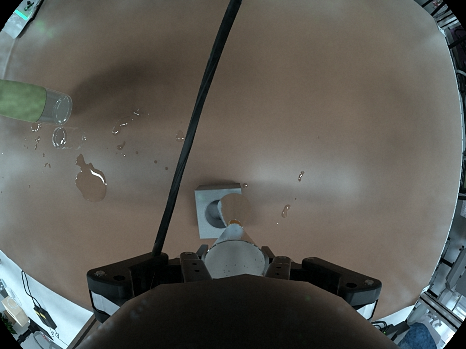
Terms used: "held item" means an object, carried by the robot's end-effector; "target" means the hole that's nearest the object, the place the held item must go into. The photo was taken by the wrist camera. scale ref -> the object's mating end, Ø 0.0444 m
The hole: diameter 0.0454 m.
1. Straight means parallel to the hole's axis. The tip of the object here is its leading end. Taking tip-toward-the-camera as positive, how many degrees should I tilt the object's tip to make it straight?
-4 degrees
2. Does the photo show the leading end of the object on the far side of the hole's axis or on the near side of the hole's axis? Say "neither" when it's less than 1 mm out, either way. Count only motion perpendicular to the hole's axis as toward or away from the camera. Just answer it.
near side
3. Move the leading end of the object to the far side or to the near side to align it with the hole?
far side
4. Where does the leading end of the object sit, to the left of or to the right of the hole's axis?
right
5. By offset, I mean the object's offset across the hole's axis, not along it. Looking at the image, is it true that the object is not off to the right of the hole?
No
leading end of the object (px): x=234, y=209
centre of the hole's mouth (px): x=220, y=214
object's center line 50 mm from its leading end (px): x=234, y=226
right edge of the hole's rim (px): x=235, y=215
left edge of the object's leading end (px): x=217, y=207
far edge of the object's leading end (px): x=232, y=224
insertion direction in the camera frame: [-0.01, -0.13, 0.99]
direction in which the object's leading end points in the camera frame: [0.00, -0.20, 0.98]
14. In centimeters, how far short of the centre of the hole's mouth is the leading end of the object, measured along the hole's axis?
Can't tell exactly from this far: roughly 1.9 to 4.8 cm. A closer look would settle it.
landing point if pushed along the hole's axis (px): x=233, y=203
